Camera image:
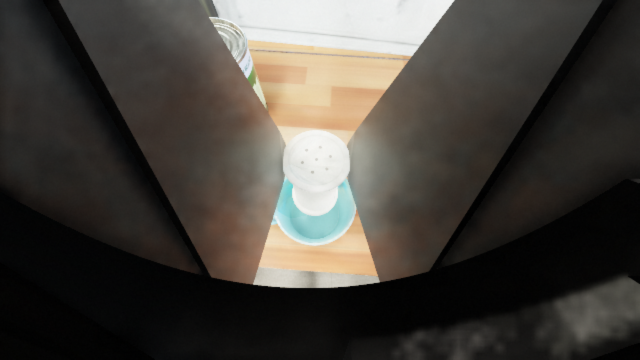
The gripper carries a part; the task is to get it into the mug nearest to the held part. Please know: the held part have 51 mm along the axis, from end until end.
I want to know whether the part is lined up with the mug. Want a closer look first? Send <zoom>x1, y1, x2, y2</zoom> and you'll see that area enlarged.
<zoom>230, 130, 390, 290</zoom>
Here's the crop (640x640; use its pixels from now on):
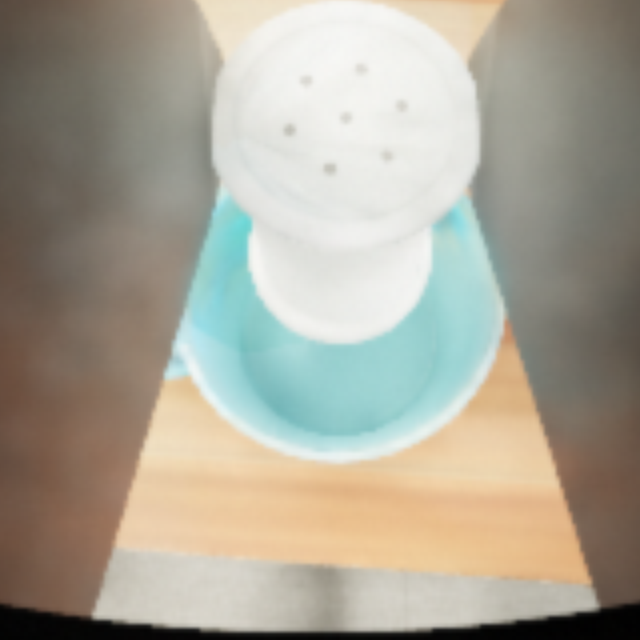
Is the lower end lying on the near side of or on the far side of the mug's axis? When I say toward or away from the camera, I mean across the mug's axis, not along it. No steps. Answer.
far side
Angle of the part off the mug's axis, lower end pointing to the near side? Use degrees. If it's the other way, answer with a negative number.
-1
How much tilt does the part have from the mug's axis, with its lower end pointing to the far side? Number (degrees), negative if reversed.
+1
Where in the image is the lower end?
(340, 255)
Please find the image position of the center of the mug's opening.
(339, 286)
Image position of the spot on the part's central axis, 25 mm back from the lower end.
(342, 201)
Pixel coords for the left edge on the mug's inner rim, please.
(181, 291)
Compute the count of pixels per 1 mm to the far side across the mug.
5.5
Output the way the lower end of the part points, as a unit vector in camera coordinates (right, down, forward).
[-0.03, 0.36, 0.93]
